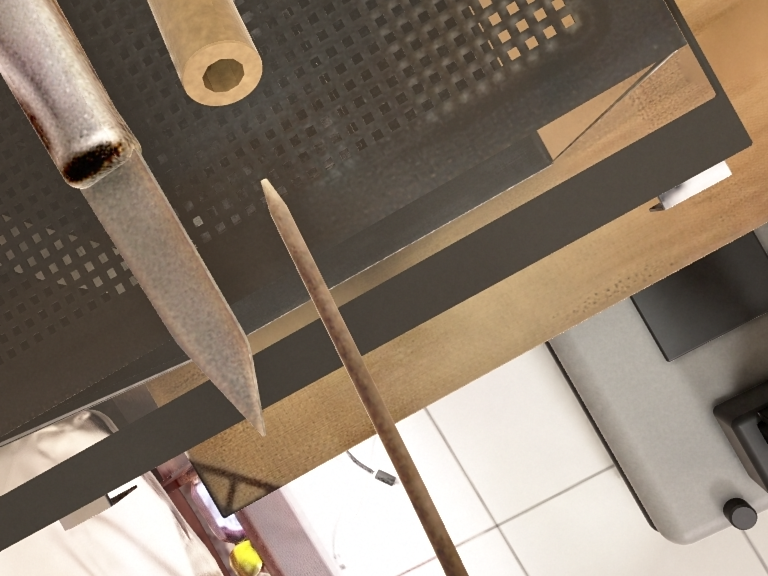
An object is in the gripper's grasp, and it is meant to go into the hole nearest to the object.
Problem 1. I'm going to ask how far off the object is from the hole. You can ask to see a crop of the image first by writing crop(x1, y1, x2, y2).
crop(50, 0, 370, 320)
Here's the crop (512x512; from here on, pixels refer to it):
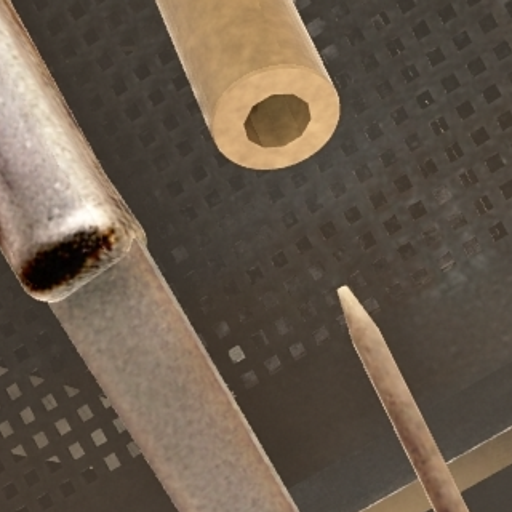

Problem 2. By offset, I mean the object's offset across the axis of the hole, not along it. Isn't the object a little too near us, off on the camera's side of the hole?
No

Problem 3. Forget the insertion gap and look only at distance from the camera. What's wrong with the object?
Too far from the camera.

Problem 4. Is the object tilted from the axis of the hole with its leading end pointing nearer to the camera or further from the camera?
nearer

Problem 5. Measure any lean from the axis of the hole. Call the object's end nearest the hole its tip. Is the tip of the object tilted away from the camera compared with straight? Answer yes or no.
no

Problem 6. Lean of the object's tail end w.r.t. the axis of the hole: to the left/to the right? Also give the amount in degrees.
1.7 deg right

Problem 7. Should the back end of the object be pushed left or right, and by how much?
Left, 1.7°
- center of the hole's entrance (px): (277, 121)
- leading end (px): (342, 289)
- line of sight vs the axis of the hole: 46.0 deg
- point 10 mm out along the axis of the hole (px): (300, 171)
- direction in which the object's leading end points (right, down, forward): [-0.45, -0.87, 0.21]
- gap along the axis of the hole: 25.6 mm
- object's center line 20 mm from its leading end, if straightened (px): (393, 402)
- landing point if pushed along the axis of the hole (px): (284, 159)
